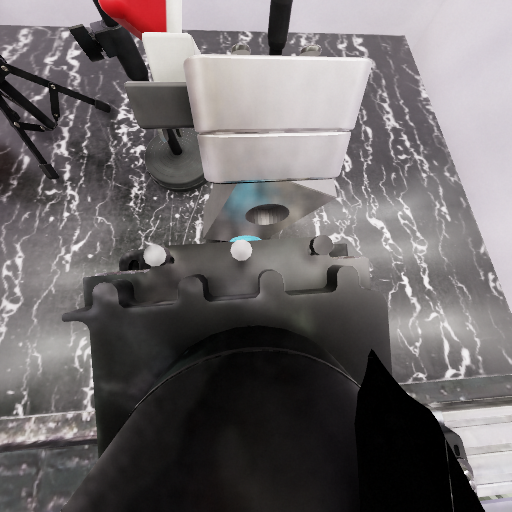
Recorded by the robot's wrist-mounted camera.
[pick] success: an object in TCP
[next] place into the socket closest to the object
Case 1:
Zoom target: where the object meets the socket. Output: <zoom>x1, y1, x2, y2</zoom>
<zoom>170, 150, 320, 300</zoom>
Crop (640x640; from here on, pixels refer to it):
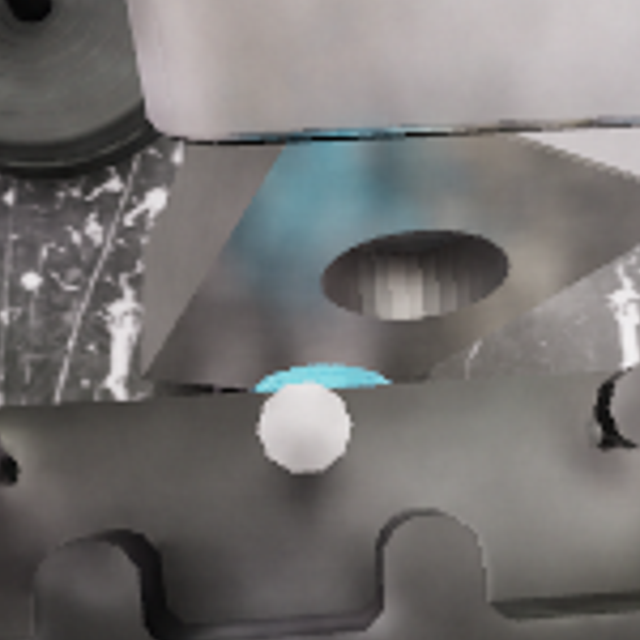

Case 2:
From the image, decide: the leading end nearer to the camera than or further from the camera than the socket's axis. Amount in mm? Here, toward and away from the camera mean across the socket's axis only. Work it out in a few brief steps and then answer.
Leading end at (322, 393), socket at (414, 280)
Gap along the axis ≈ 22.5 mm
Pushed straight in, it lands at (317, 306)
Its miss has a component of 19.4 px further from the camera
Scale that way ≈ 1.85 px/mm
Offset = 19.4 / 1.85 = 10.5 mm
So: further, 10.5 mm

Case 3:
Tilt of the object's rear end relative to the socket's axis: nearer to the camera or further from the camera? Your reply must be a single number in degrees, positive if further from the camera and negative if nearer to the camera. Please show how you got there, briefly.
If it were straight, the object would be seen about 72° from end-on
It's seen about 65° from end-on
Its rear end leans 72 - 65 = 7° nearer to the camera, so its leading end points further from the camera
So: -7
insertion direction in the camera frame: [-0.06, -0.97, 0.22]
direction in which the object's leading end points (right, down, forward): [-0.07, -0.94, 0.35]
